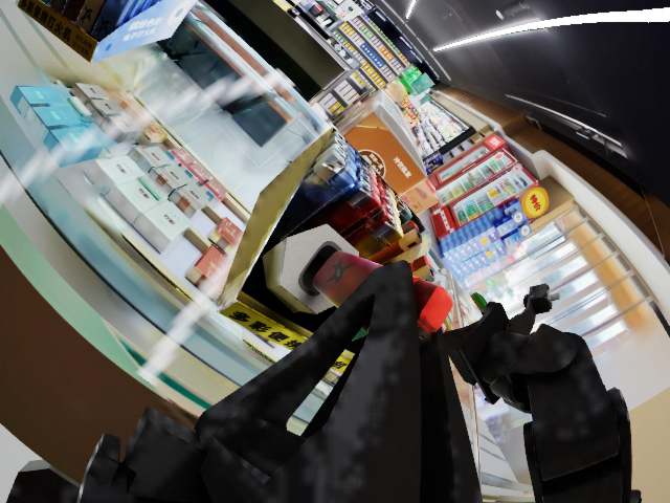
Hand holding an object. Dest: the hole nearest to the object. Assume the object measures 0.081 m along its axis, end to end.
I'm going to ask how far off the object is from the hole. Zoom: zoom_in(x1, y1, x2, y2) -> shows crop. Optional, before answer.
zoom_in(280, 220, 390, 330)
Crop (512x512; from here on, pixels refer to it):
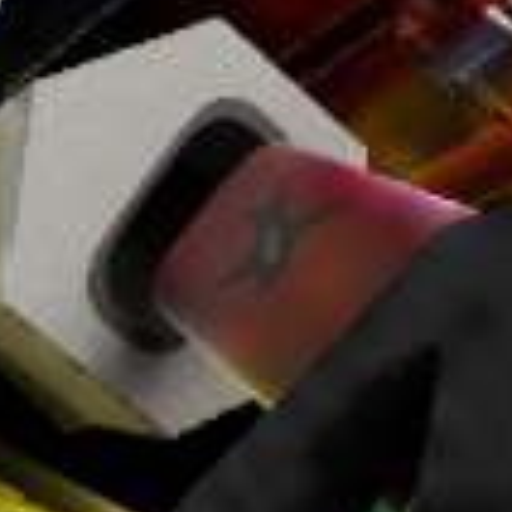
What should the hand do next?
Swing the object's back end 15° toward the top of the picture and 6° away from the viewer, pivoting on its leading end. Shift the object 0.19 cm toward the top of the picture and 0.15 cm toward the viewer. Then slide it straight in.
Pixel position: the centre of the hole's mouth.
(196, 223)
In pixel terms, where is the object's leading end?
(231, 233)
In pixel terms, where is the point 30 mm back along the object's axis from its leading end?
(341, 298)
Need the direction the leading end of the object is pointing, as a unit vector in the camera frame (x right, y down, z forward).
[-0.35, -0.14, 0.93]
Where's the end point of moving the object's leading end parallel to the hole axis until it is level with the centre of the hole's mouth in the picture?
(211, 237)
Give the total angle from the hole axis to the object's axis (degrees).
16°
